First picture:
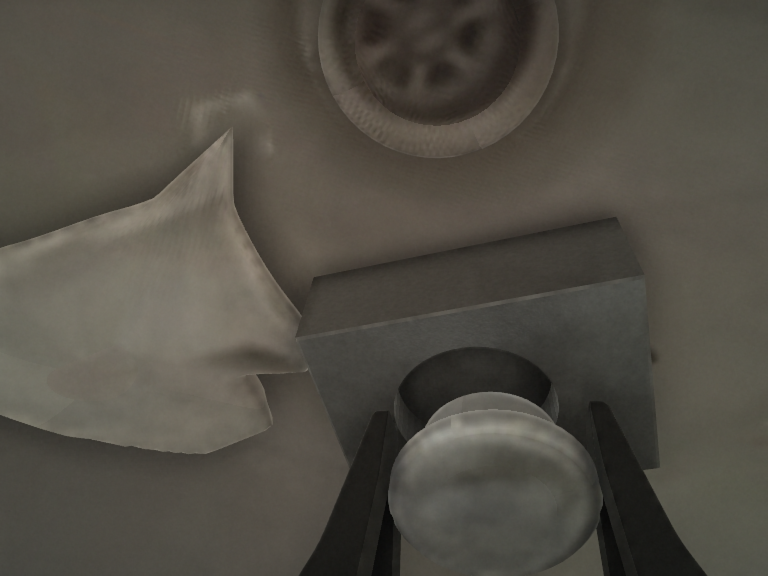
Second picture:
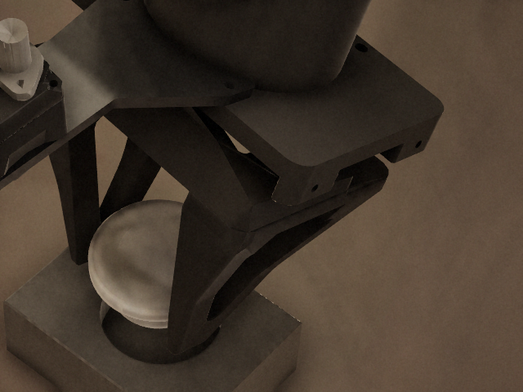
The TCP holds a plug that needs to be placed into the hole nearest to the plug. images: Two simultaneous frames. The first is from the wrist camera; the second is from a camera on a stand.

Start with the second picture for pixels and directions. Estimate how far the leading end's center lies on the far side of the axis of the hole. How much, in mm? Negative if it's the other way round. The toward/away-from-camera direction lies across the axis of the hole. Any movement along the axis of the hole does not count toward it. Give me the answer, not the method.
3.1
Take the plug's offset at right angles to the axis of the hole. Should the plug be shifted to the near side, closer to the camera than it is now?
Yes
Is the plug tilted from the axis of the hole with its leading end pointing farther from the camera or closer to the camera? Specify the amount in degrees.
Farther, 3°
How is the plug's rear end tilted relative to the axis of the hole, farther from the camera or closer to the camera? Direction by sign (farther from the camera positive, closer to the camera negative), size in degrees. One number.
-3
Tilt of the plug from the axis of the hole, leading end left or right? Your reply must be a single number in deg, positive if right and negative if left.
2
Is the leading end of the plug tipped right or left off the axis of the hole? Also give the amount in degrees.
Right, 2°
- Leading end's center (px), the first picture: (490, 447)
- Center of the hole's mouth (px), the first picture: (475, 411)
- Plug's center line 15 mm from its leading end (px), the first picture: (493, 498)
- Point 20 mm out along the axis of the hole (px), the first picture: (479, 479)
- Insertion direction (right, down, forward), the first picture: [0.07, -0.54, 0.84]
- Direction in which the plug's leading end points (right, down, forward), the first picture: [0.10, -0.48, 0.87]
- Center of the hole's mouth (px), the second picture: (161, 313)
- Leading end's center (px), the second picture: (159, 286)
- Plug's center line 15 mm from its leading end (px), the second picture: (158, 258)
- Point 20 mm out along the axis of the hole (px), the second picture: (162, 274)
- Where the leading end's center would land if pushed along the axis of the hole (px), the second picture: (159, 305)
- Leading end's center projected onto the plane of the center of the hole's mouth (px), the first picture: (487, 416)
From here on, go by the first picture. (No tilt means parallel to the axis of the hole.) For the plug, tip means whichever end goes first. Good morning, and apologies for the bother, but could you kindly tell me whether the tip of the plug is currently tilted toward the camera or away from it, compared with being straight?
Away
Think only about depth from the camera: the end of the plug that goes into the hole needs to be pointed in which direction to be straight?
Toward the camera
